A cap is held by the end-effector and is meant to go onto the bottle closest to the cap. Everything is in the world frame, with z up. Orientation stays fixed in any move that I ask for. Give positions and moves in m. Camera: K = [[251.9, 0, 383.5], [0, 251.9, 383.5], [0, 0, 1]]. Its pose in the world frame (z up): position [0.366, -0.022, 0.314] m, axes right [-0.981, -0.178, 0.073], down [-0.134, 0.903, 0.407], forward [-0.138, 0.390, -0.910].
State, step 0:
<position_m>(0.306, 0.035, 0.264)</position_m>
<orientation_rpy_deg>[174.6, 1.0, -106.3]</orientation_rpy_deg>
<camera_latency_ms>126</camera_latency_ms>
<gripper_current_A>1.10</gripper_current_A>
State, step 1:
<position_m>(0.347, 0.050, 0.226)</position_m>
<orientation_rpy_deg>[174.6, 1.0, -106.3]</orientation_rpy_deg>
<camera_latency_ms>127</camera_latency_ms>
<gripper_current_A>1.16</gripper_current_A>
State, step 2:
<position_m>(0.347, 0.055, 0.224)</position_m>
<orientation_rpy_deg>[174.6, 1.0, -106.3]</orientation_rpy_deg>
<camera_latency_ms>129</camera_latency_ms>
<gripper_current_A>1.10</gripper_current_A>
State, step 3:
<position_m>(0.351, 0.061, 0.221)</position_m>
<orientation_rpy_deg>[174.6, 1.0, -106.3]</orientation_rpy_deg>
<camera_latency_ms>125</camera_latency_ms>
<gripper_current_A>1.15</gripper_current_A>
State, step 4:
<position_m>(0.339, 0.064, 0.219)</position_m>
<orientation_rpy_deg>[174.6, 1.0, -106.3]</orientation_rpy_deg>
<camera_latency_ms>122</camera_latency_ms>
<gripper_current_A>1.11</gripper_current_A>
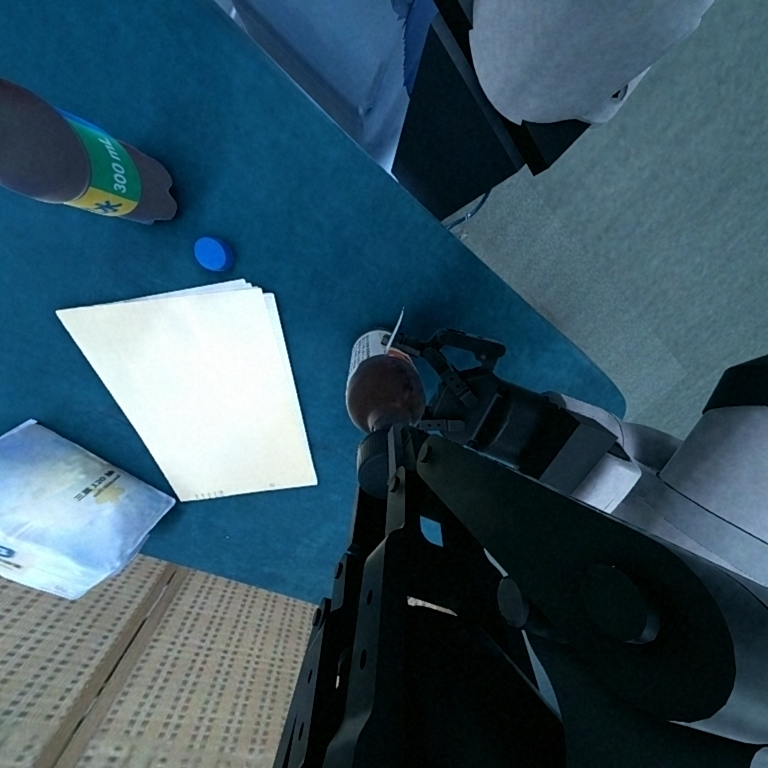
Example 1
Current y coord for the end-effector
0.064
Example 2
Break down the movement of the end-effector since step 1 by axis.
(-0.008, 0.014, -0.007)
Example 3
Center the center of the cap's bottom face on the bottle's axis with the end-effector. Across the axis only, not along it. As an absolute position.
(0.332, 0.070, 0.219)
